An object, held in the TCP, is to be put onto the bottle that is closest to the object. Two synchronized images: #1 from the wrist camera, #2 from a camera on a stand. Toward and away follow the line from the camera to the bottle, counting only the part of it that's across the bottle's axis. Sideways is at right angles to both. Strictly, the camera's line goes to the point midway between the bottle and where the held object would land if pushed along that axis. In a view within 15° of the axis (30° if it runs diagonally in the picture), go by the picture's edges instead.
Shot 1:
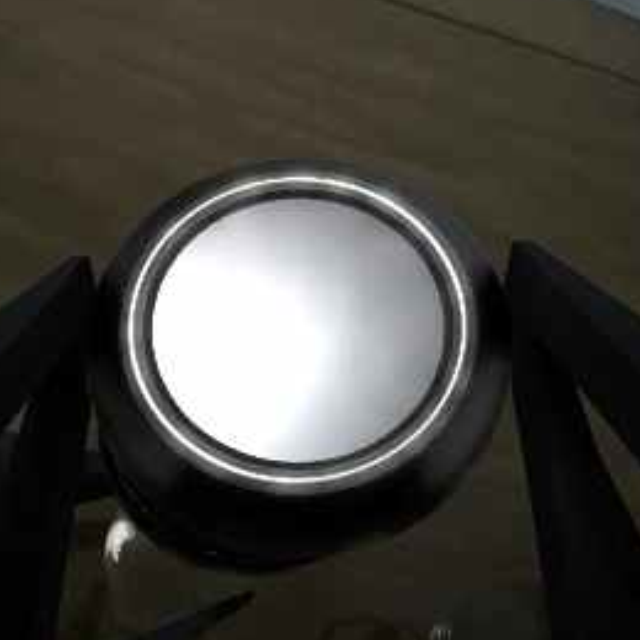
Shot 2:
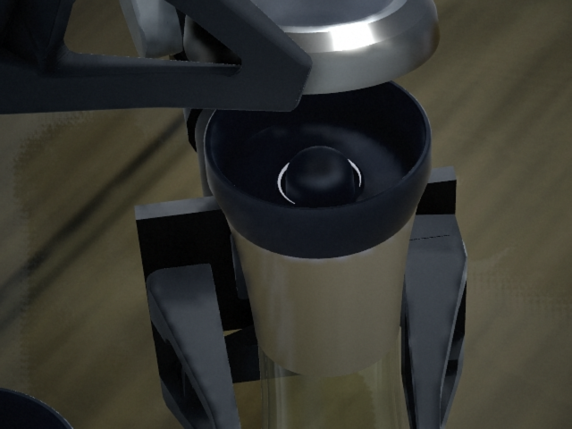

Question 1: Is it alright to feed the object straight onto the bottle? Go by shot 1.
No. Tilt the object's top 10° right and 10° away from the camera, pivoting on its bottom. Then push it straight on.
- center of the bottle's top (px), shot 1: (258, 417)
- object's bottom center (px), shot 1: (298, 350)
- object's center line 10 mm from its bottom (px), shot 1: (298, 326)
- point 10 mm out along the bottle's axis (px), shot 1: (268, 399)
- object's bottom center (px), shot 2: (311, 40)
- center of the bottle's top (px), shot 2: (317, 134)
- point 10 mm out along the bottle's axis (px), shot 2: (315, 104)
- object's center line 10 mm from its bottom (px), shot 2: (310, 3)
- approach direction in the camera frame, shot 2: [0.05, 0.74, 0.67]
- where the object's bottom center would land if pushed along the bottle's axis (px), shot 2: (316, 136)
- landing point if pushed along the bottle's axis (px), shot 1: (261, 417)
